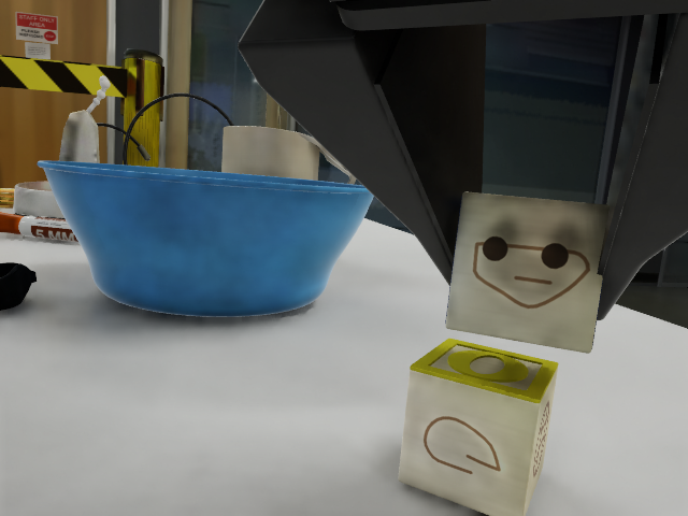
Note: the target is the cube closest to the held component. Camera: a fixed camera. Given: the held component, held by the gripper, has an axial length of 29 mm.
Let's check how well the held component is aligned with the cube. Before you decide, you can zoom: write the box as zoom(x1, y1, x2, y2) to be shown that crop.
zoom(278, 80, 688, 490)
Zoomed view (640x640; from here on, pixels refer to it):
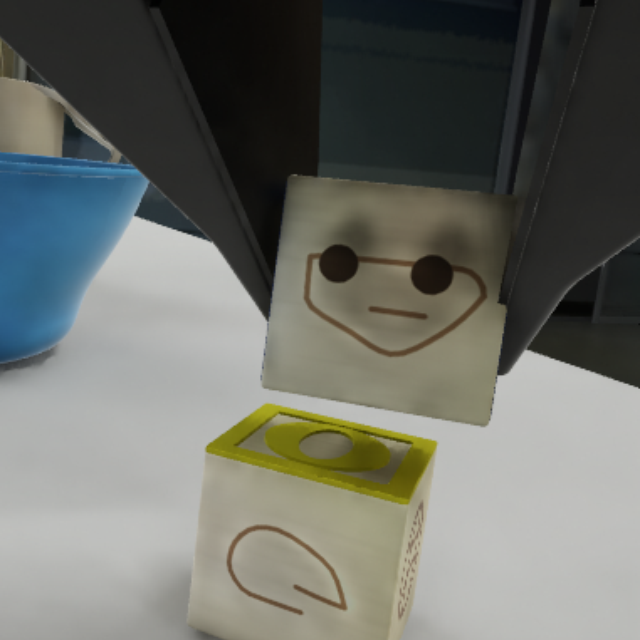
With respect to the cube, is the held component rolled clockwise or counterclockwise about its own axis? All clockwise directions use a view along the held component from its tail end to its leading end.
Counterclockwise
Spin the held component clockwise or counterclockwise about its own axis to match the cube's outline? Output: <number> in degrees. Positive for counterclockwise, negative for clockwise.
-10
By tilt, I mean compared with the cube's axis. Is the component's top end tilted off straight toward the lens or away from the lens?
Away from the lens, 4 degrees.
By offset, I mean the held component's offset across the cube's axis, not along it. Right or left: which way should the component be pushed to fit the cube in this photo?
It should be pushed to the left.
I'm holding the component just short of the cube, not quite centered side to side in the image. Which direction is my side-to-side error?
Rightward.
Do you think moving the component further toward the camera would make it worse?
Yes
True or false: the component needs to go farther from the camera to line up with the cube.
True
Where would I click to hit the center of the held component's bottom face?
[371, 388]
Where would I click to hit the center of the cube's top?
[326, 443]
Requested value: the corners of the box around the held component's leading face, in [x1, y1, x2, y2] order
[258, 357, 490, 429]
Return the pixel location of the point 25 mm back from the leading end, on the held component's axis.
[395, 219]
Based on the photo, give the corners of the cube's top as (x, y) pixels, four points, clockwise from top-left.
[203, 446], [265, 401], [439, 441], [409, 500]
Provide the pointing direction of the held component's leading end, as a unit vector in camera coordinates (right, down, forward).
[-0.11, 0.99, 0.09]
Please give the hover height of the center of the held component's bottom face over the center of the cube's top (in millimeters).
10.9 mm
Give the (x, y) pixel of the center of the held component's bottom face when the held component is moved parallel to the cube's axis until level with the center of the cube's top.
[362, 458]
